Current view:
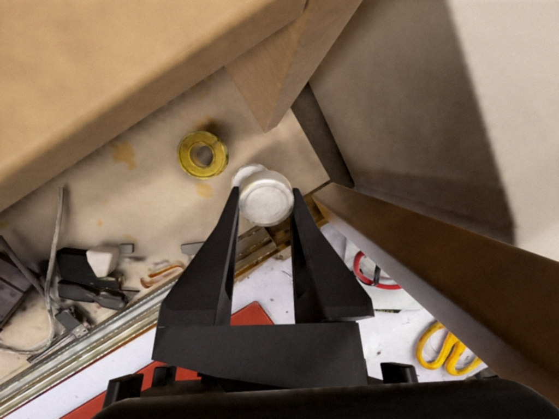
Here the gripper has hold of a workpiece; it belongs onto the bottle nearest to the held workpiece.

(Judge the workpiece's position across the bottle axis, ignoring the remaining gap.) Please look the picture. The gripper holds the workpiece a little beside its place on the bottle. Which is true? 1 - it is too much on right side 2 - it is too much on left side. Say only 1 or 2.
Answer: 1

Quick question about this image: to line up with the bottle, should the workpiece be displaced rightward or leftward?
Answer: It should be displaced leftward.

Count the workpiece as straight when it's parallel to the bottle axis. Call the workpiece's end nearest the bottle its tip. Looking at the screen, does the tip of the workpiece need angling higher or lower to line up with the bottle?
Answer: Lower

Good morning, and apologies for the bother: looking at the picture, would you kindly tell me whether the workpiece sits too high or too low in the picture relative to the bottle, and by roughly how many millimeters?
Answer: Too low, by 3.7 mm
